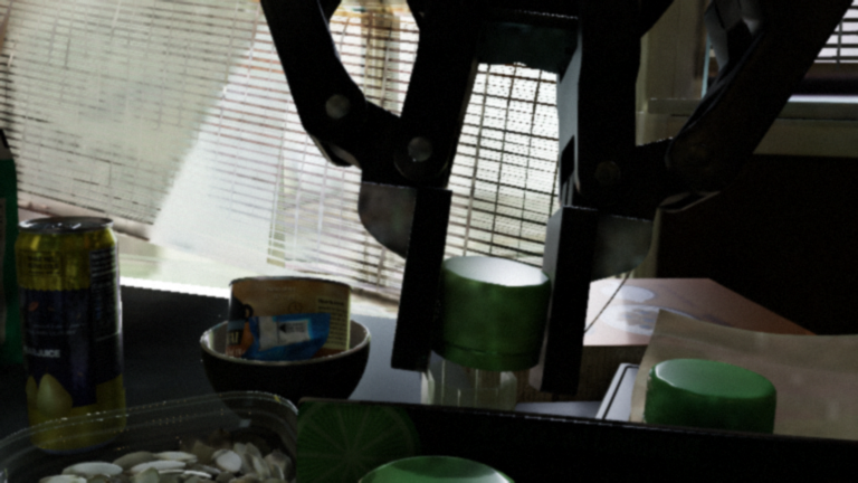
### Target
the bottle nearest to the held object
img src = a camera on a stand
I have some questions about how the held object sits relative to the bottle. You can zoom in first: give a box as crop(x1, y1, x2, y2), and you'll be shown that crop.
crop(400, 220, 640, 460)
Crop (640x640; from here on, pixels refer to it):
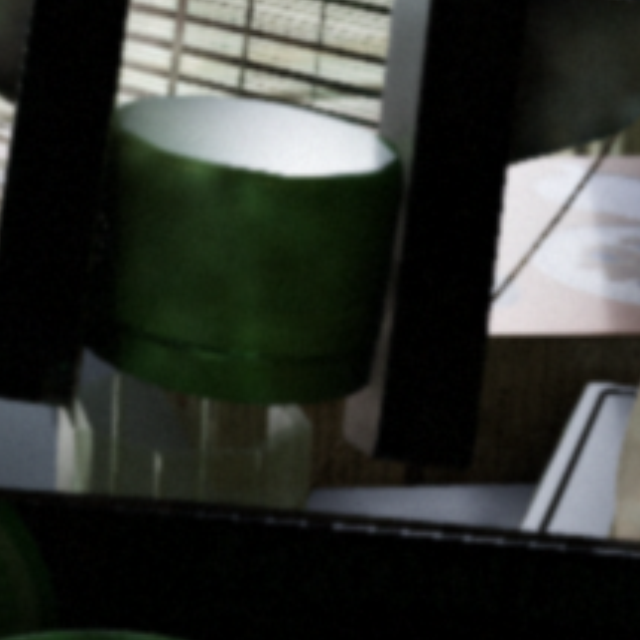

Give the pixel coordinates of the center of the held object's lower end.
(224, 342)

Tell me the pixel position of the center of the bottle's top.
(183, 410)

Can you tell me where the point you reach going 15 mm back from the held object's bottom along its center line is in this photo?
(250, 166)

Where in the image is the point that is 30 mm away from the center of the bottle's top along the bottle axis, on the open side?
(199, 46)

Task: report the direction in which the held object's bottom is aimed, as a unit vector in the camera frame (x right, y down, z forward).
[-0.12, 0.97, 0.22]

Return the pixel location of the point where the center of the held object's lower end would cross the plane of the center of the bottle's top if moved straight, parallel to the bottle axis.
(221, 408)

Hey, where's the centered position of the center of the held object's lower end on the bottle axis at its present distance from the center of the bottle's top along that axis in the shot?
(186, 344)

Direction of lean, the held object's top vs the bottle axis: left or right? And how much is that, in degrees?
right, 5°

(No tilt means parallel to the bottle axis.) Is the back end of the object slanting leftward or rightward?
It slants rightward.

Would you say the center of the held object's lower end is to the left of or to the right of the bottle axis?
right

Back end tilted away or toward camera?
toward

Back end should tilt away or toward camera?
away

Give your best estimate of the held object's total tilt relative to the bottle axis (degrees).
6°
